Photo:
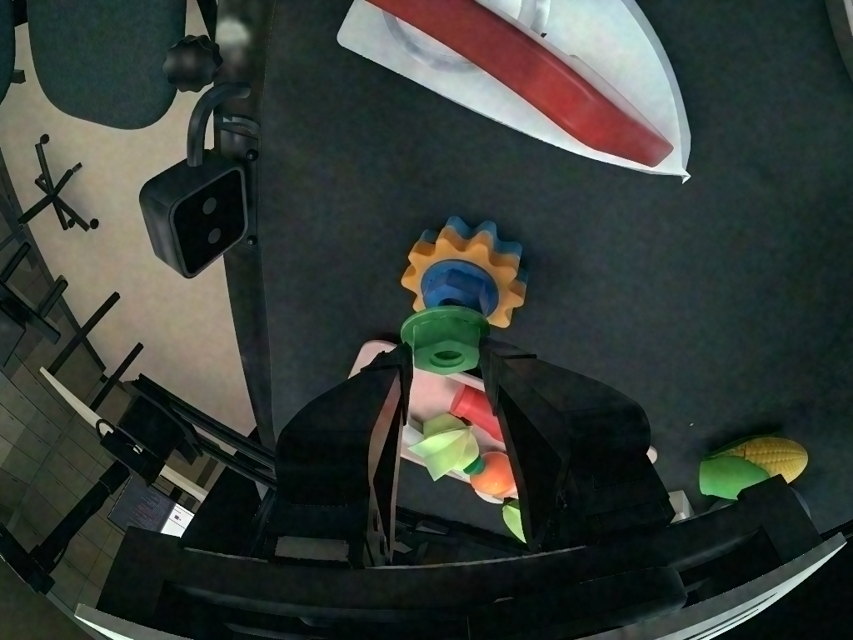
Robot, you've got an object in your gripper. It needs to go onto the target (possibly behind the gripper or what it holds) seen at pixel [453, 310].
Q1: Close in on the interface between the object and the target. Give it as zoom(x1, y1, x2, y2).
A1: zoom(380, 240, 520, 380)
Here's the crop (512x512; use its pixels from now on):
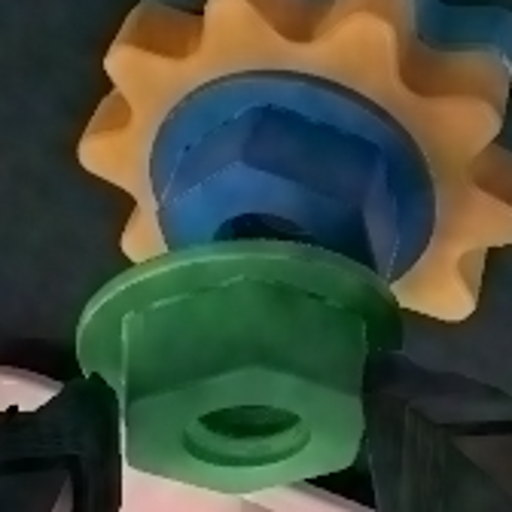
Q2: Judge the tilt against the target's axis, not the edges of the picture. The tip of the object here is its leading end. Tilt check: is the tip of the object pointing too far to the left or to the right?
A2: left
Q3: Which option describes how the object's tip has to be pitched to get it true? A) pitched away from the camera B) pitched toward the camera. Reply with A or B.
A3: A
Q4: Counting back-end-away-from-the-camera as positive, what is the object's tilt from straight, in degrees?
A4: 6.3 degrees
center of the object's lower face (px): [240, 333]
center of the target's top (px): [268, 258]
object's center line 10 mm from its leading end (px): [245, 416]
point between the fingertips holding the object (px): [233, 385]
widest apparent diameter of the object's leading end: 327 px
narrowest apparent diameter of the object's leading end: 177 px
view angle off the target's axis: 45.6 degrees
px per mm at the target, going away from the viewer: 6.3
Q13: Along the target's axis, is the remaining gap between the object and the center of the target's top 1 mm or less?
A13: no
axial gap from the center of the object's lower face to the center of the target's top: 12.1 mm
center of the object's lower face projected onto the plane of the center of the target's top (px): [268, 256]
